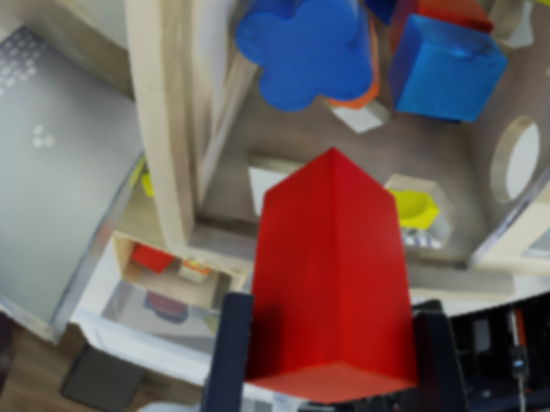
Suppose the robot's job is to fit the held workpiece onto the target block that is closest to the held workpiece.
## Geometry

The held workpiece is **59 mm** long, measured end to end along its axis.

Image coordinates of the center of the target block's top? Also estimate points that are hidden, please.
(349, 88)
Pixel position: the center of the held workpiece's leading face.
(329, 194)
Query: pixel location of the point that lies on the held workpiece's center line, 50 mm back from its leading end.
(327, 351)
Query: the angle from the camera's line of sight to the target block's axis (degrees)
36 degrees
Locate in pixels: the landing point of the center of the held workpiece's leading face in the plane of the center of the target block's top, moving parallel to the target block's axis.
(342, 72)
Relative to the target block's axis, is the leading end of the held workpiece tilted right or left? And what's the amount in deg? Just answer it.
left, 4 degrees
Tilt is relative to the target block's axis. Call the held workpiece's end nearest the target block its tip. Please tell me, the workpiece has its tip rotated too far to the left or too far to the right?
Too far to the left.
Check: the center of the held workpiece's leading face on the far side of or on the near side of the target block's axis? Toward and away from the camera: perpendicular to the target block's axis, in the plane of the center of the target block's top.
near side
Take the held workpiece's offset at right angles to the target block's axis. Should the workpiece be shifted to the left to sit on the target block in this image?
No
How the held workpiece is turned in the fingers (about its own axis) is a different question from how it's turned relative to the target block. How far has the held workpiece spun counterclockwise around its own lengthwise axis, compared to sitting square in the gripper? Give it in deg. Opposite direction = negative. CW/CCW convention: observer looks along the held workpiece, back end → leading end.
-36
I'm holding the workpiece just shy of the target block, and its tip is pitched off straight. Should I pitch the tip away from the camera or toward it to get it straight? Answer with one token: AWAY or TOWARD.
TOWARD
